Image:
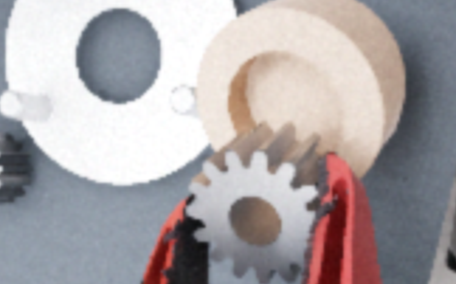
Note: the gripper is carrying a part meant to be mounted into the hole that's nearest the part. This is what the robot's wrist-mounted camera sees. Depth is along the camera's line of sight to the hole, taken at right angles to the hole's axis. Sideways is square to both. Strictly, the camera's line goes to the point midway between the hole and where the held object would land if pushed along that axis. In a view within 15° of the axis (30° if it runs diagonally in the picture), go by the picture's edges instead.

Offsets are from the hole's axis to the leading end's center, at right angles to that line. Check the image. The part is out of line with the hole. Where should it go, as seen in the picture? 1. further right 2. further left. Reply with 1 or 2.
2

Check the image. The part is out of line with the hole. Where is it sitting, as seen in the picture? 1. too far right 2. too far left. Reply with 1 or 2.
1

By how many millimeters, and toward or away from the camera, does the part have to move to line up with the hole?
3.9 mm toward the camera.

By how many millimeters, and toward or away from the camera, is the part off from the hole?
3.9 mm away from the camera.

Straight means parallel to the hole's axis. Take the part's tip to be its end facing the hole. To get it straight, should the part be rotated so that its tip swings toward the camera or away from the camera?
Toward the camera

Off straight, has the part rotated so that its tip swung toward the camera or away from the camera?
Away from the camera
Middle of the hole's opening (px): (283, 114)
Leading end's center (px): (284, 184)
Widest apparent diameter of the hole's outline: 127 px
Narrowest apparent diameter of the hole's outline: 107 px
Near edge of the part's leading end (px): (327, 140)
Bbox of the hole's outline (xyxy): [227, 51, 343, 169]
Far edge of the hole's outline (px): (250, 152)
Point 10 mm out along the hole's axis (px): (272, 124)
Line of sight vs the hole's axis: 31°
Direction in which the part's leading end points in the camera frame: [0.30, -0.42, 0.86]
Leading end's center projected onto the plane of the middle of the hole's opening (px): (310, 152)
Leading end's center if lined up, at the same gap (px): (253, 142)
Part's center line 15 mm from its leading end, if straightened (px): (264, 208)
